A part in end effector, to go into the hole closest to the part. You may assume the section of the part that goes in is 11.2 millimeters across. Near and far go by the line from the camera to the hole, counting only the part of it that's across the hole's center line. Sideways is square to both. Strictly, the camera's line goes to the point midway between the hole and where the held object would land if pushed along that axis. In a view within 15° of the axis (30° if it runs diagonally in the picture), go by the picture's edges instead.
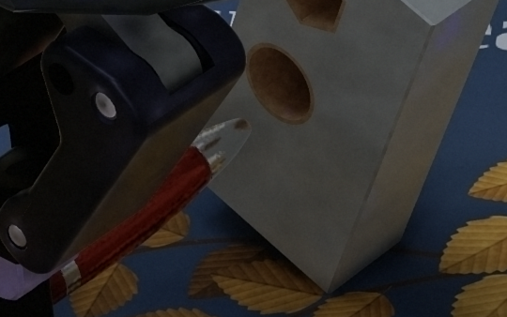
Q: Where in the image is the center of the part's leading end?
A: (245, 124)
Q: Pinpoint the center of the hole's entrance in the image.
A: (279, 83)
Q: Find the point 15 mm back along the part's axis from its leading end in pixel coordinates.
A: (194, 163)
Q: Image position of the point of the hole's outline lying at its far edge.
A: (259, 97)
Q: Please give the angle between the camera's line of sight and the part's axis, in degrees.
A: 59.1
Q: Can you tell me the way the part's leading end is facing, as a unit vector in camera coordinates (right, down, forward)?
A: [0.69, -0.52, 0.50]
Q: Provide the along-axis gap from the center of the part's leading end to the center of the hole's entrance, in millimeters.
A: 10.4
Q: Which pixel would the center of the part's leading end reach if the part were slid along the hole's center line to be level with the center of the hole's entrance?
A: (279, 101)
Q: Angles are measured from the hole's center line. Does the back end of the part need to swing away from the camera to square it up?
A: No
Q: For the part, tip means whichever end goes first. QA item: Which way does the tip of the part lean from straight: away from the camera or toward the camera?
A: The tip leans 4.5° toward the camera.
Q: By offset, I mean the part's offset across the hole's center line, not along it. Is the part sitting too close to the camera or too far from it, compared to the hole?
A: Too far
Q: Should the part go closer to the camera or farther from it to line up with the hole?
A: Closer
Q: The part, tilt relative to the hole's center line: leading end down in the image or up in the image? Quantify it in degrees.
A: 2.2° up
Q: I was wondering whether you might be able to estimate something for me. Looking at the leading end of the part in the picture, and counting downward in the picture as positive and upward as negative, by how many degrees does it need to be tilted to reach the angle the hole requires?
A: +2.2°
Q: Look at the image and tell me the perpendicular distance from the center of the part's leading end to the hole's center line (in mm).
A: 4.6
